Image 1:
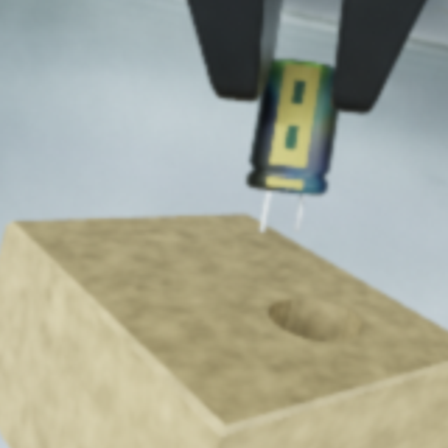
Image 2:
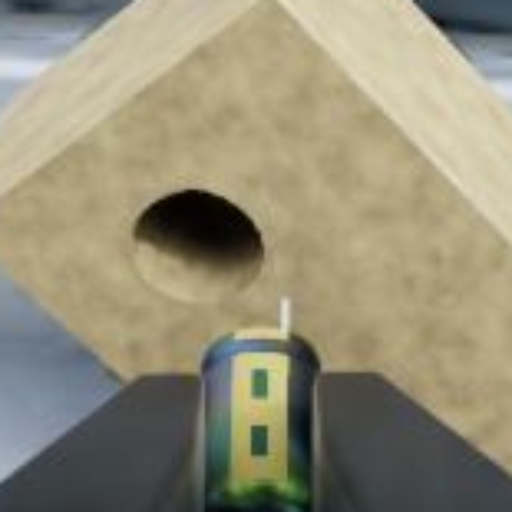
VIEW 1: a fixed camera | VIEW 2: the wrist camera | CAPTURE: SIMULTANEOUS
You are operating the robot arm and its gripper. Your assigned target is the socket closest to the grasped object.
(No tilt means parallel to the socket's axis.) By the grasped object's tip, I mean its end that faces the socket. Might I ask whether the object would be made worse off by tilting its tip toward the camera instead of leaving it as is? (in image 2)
Yes

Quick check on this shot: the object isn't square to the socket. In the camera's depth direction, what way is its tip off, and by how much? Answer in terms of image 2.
Toward the camera, 10.5°

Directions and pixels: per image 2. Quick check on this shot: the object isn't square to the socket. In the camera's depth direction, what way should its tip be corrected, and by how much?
Away from the camera, 10.5°

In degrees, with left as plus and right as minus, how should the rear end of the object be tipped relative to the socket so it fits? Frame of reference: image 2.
+7.0°

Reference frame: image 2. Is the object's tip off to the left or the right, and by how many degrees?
The left, 7.0°

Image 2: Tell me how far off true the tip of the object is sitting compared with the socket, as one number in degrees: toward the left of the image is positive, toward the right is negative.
7.0°

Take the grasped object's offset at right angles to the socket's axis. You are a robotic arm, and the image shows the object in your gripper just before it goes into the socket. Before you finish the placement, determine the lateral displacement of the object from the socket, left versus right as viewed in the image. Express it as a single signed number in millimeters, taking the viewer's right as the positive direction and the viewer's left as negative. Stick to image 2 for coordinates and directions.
+5.6 mm
